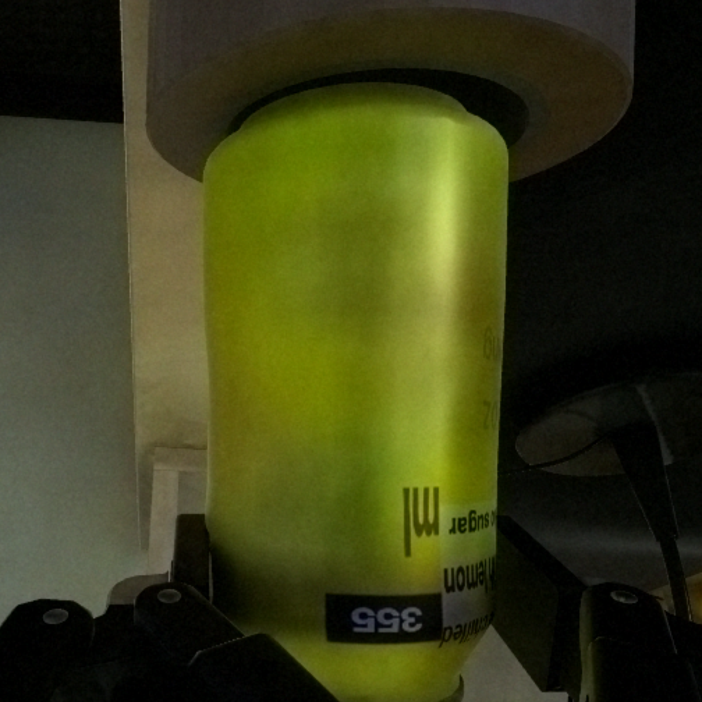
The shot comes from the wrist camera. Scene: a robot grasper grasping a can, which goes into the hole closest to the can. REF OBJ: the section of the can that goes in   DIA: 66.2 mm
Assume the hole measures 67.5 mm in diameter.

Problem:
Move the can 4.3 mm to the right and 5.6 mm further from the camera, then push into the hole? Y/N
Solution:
Yes. It's already straight, so go ahead.

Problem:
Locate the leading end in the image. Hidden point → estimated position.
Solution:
(350, 132)

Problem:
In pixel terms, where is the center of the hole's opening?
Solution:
(369, 140)

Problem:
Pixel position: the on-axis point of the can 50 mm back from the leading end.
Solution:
(345, 353)

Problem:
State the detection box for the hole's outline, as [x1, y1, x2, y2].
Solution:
[224, 68, 529, 187]

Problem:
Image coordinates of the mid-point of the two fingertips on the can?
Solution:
(336, 541)

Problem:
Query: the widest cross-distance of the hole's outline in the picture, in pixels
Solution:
305 px

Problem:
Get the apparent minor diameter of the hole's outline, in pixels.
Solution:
117 px

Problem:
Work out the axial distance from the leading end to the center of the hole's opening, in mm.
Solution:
0.1 mm

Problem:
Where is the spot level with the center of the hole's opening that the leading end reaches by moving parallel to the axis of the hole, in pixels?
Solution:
(350, 131)

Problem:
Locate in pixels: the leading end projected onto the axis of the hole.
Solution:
(369, 140)

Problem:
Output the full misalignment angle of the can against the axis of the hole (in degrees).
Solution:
1°
